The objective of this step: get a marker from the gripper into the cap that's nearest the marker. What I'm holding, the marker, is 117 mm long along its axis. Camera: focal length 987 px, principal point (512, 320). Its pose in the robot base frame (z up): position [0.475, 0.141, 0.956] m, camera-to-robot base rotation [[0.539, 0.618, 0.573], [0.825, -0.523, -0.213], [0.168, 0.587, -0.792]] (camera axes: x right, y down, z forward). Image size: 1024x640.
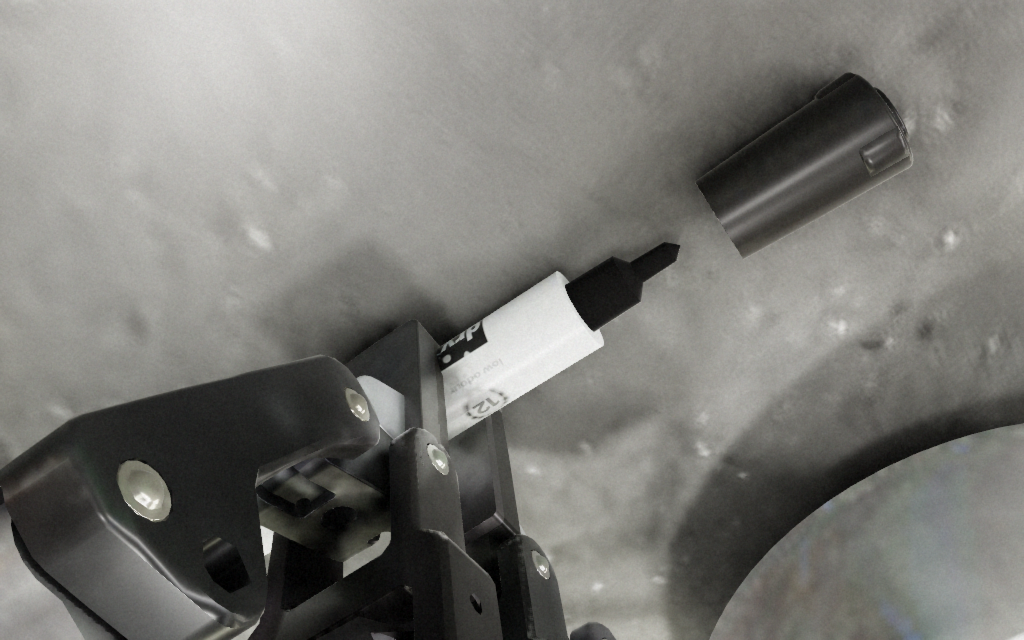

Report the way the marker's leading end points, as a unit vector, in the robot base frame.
[0.00, 1.00, 0.00]
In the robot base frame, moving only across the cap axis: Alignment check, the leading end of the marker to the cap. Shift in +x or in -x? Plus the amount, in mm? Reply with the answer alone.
+x, 0.9 mm
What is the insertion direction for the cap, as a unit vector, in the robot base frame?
[0.00, 1.00, 0.01]
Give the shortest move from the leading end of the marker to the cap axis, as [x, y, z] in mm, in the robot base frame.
[0.9, 0.0, -1.4]
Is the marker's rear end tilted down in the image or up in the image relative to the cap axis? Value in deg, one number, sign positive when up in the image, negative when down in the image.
0
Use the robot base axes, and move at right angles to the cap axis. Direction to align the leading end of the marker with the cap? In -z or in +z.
-z
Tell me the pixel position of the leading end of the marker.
(680, 245)
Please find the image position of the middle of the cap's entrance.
(719, 220)
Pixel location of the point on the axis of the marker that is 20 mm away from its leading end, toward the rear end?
(584, 305)
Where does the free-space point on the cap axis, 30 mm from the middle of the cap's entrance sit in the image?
(575, 309)
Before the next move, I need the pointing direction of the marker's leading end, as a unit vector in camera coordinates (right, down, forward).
[0.82, -0.52, -0.21]
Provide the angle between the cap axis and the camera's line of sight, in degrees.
90 deg
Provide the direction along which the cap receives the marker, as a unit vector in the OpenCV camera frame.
[0.83, -0.52, -0.22]
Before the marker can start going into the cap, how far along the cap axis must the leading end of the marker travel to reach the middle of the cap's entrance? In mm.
7.8 mm
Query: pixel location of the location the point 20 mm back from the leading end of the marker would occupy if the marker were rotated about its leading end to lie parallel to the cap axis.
(584, 304)
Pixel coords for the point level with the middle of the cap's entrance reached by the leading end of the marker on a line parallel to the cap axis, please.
(719, 221)
